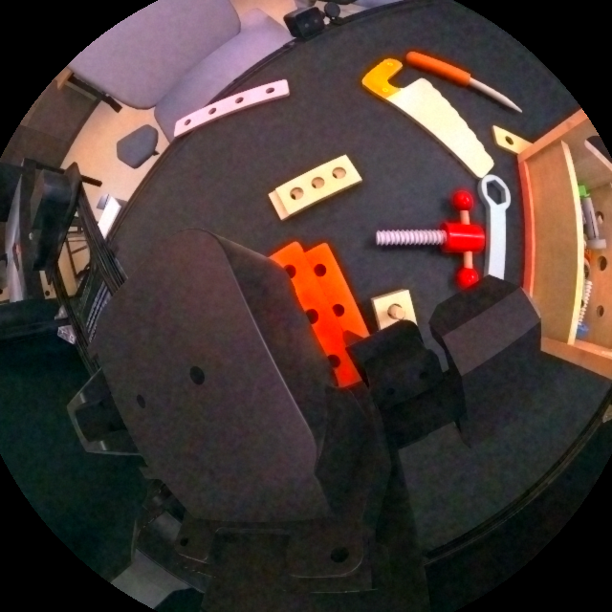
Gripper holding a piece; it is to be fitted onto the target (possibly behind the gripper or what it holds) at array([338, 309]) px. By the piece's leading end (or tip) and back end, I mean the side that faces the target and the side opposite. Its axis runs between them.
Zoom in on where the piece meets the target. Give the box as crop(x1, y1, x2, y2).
crop(190, 230, 460, 500)
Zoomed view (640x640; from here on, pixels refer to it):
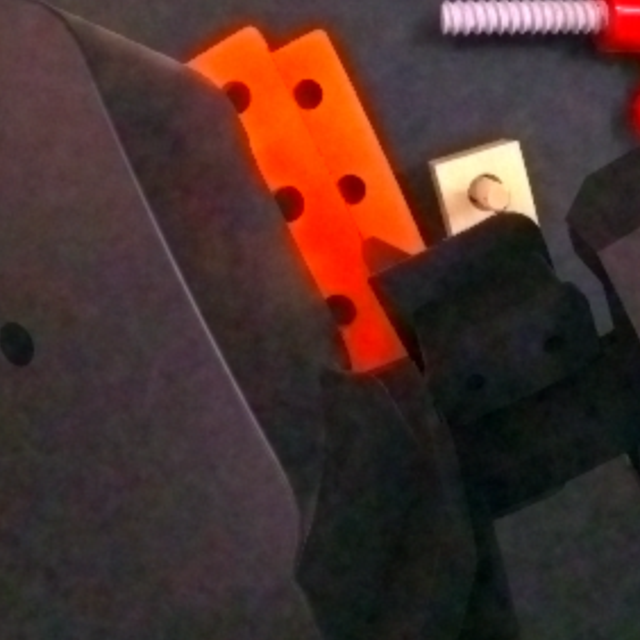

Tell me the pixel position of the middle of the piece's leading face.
(292, 205)

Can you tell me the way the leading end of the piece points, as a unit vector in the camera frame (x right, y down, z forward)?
[0.25, 0.01, 0.97]

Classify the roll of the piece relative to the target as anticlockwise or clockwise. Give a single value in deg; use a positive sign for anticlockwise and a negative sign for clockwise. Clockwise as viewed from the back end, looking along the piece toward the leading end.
2

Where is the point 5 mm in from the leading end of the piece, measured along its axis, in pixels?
(288, 206)

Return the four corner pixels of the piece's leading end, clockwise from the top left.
(178, 74), (259, 28), (414, 345), (324, 383)

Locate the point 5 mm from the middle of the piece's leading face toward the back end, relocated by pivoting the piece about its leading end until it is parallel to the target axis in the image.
(289, 208)

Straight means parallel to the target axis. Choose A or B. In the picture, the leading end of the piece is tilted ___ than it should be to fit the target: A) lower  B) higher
A

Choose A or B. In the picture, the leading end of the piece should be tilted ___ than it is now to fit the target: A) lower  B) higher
B

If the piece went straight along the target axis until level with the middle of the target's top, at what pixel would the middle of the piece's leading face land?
(302, 195)

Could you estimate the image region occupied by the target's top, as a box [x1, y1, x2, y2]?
[245, 24, 453, 343]

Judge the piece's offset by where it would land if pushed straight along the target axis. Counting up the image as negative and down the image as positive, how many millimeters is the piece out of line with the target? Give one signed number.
+3.0 mm

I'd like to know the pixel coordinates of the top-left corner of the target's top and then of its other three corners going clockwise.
(245, 63), (325, 24), (453, 310), (373, 343)

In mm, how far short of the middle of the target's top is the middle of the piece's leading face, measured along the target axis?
Can't tell exactly when looking along the axis: roughly 9 to 29 mm. A side view would help.

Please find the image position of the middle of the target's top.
(352, 188)
